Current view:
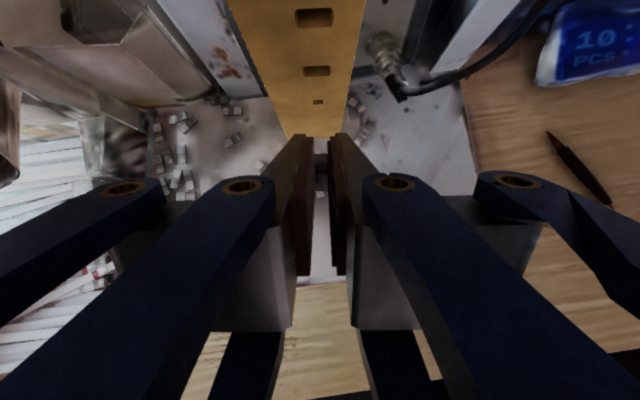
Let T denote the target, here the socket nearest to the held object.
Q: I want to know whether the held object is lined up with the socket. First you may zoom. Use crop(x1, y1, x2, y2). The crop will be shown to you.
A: crop(230, 0, 450, 220)
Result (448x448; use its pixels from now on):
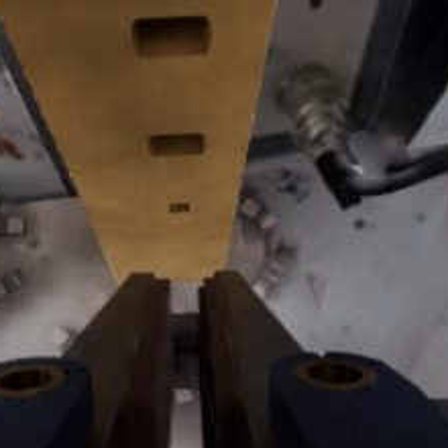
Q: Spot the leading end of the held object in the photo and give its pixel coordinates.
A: x=183, y=313
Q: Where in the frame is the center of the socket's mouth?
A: x=176, y=145
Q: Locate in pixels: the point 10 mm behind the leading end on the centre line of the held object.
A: x=185, y=363
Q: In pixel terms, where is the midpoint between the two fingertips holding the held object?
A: x=185, y=332
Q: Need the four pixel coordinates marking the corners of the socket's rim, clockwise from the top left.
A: x=145, y=135, x=206, y=132, x=205, y=154, x=149, y=157
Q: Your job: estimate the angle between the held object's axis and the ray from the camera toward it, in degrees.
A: 80
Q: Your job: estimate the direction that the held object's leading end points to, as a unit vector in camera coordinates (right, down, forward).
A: [-0.04, -1.00, 0.00]
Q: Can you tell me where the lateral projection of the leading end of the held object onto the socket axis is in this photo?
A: x=183, y=317
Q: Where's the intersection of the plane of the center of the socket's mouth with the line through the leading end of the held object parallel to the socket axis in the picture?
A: x=176, y=136
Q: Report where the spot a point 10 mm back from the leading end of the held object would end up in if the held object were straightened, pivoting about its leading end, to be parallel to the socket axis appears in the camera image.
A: x=185, y=362
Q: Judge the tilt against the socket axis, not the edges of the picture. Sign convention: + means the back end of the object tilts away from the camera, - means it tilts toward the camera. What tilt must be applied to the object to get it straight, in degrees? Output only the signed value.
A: -4
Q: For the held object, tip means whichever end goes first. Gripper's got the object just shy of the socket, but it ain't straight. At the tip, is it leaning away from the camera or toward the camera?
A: Toward
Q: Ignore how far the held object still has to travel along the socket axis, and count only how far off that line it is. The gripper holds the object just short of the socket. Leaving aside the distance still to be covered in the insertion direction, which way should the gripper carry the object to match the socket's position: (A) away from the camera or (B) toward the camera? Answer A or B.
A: A
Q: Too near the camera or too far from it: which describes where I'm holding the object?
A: Too near the camera.
